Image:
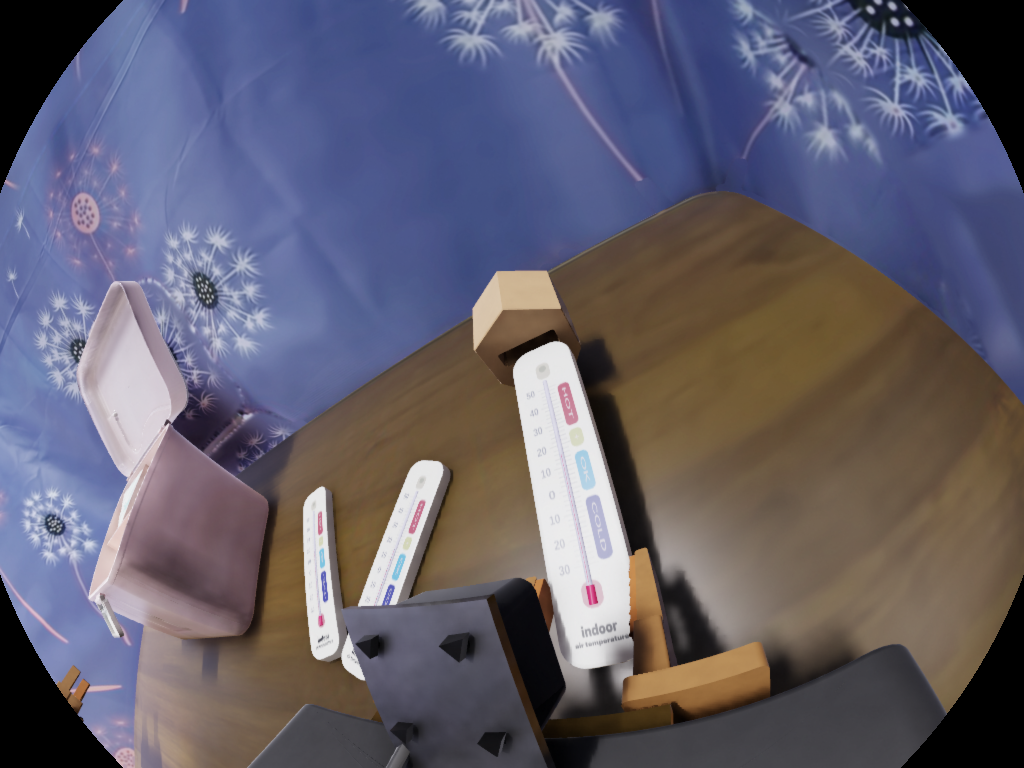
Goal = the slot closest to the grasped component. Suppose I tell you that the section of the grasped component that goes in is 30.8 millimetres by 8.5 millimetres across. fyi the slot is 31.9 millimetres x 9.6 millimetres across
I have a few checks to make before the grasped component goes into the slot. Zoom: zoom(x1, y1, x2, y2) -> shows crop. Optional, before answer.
zoom(380, 250, 670, 540)
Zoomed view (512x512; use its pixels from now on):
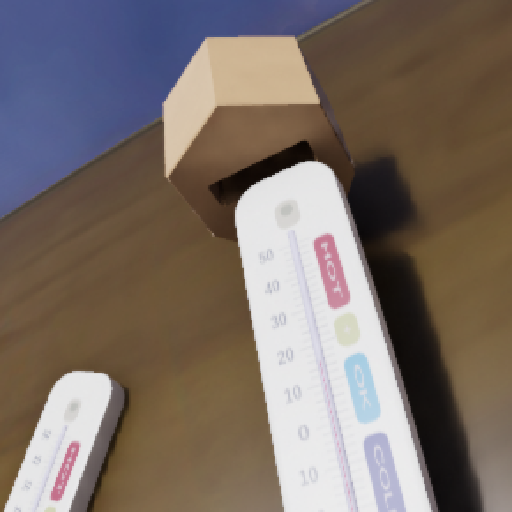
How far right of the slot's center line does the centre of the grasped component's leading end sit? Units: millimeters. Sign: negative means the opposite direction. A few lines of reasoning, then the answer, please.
Leading end at (283,180), slot at (263,174)
Gap along the axis ≈ 2.9 mm
Pushed straight in, it lands at (281,174)
Its miss has a component of 18.1 px right
Scale that way ≈ 3.46 px/mm
Offset = 18.1 / 3.46 = 5.2 mm
Answer: +5.2
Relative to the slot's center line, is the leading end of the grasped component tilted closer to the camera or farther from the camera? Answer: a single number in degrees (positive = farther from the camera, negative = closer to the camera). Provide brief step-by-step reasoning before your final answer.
If it were straight, the grasped component would be seen about 40° from end-on
It's seen about 47° from end-on
Its tail end leans 47 - 40 = 7° farther from the camera, so its leading end points closer to the camera
Answer: -7
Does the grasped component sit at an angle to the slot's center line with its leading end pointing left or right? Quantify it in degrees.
0 degrees
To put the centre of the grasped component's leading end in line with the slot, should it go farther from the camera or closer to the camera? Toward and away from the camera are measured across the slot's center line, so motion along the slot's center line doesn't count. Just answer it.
Closer
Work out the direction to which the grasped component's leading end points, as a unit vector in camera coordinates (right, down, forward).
[-0.13, -0.76, 0.63]
